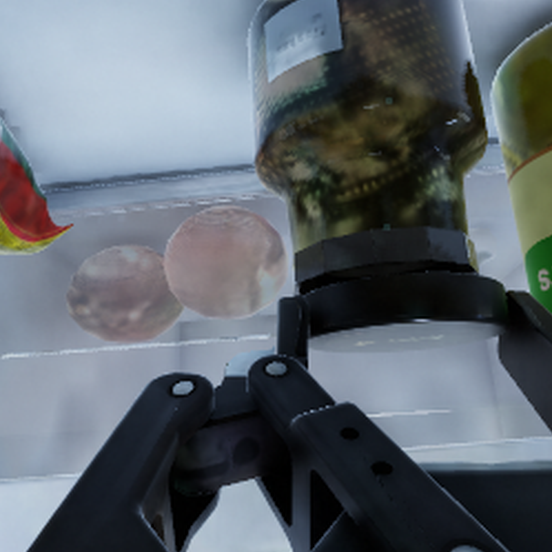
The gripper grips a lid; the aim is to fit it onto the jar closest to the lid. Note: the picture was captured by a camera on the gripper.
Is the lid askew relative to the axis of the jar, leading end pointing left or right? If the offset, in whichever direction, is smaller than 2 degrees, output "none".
none
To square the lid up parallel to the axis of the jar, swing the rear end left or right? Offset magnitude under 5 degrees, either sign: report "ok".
ok
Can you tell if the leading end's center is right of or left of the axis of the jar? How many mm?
right, 3.1 mm
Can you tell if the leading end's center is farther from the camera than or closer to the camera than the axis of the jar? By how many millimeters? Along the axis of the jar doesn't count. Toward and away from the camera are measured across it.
Hard to tell from this view: somewhere between 1.0 mm farther and 14.0 mm farther. I'd look again from closer, or from another side.
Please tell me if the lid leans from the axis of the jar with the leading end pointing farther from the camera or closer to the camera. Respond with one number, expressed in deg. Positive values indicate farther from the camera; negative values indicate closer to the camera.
1
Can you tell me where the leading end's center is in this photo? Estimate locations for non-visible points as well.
(396, 298)
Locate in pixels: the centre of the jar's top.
(383, 284)
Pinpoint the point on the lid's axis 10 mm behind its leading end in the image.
(400, 332)
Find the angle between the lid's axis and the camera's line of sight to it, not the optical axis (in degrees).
78 degrees
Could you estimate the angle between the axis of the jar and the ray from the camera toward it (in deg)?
78 degrees
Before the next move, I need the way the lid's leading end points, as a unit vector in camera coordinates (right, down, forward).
[-0.04, -0.94, 0.33]
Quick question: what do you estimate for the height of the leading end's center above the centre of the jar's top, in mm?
3.6 mm
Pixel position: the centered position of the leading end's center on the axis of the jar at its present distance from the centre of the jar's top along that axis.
(384, 296)
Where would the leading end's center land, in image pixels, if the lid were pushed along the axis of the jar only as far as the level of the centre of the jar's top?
(394, 286)
